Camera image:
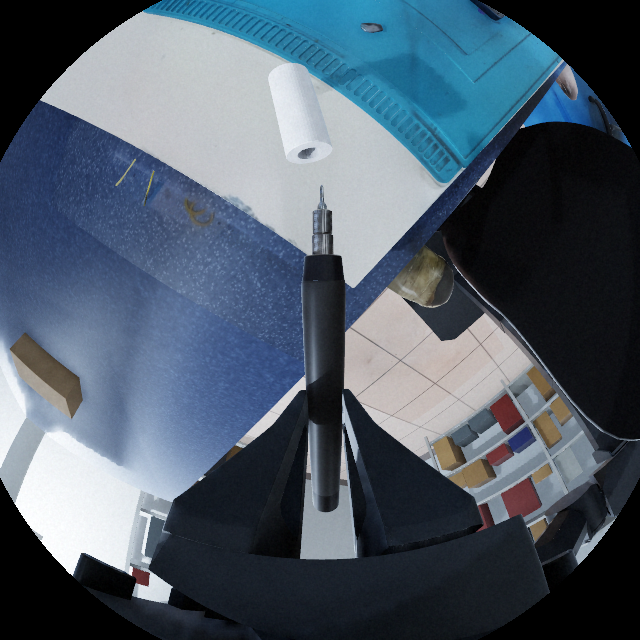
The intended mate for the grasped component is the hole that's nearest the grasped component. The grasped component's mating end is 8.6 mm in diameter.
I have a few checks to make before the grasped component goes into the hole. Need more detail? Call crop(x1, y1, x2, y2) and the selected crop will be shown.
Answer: crop(240, 120, 400, 280)
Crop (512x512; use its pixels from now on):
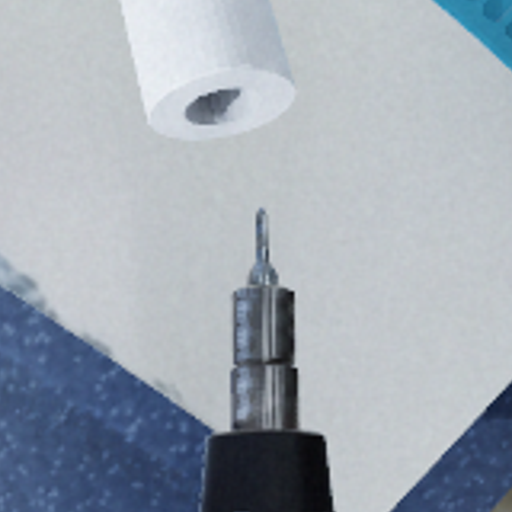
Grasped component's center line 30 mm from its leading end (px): x=265, y=432
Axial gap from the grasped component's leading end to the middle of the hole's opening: 15.8 mm
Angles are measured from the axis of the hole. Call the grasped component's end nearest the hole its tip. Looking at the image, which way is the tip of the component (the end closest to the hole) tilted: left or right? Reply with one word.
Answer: right
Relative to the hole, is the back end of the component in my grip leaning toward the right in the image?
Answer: No
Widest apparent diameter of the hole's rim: 80 px
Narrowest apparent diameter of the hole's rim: 34 px
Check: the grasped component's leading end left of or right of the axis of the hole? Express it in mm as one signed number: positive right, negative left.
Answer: +1.7
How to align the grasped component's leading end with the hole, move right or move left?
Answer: Left
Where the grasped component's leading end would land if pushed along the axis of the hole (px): x=235, y=105
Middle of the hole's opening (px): x=222, y=107
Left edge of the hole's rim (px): x=184, y=116
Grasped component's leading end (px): x=261, y=207
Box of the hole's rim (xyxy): [183, 87, 261, 125]
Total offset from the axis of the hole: 1.7 mm
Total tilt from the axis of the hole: 11°
